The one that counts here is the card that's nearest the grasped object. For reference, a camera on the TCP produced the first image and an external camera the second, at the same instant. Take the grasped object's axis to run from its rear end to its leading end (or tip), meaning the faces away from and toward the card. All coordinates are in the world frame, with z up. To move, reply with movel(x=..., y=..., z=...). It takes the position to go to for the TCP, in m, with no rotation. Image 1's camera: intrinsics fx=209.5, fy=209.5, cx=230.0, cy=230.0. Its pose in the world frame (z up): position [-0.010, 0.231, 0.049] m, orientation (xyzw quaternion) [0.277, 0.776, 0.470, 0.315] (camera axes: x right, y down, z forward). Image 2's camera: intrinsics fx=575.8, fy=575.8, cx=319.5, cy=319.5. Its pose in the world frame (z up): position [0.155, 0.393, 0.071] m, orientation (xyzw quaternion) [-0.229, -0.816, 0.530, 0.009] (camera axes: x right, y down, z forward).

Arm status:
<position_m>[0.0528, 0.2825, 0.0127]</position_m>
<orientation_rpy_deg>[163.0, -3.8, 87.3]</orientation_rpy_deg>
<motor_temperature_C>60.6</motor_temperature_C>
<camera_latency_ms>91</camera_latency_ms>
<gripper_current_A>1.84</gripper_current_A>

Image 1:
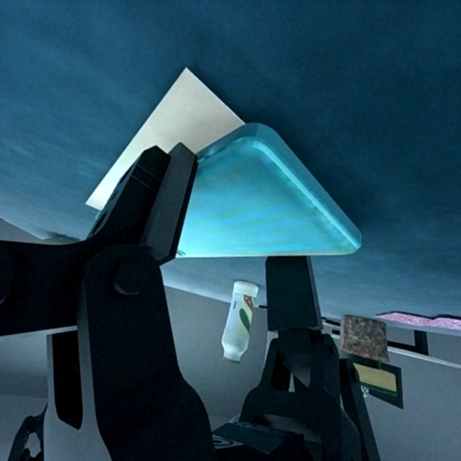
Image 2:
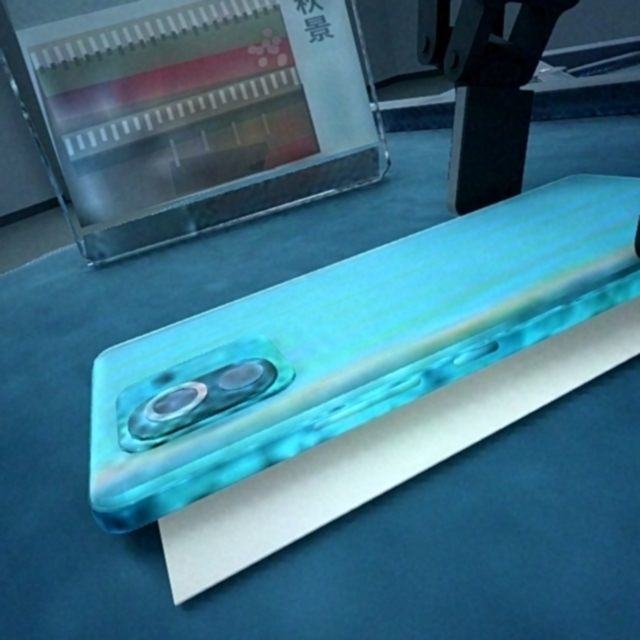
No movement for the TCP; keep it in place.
movel(x=0.0528, y=0.2825, z=0.0127)

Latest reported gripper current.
1.84 A
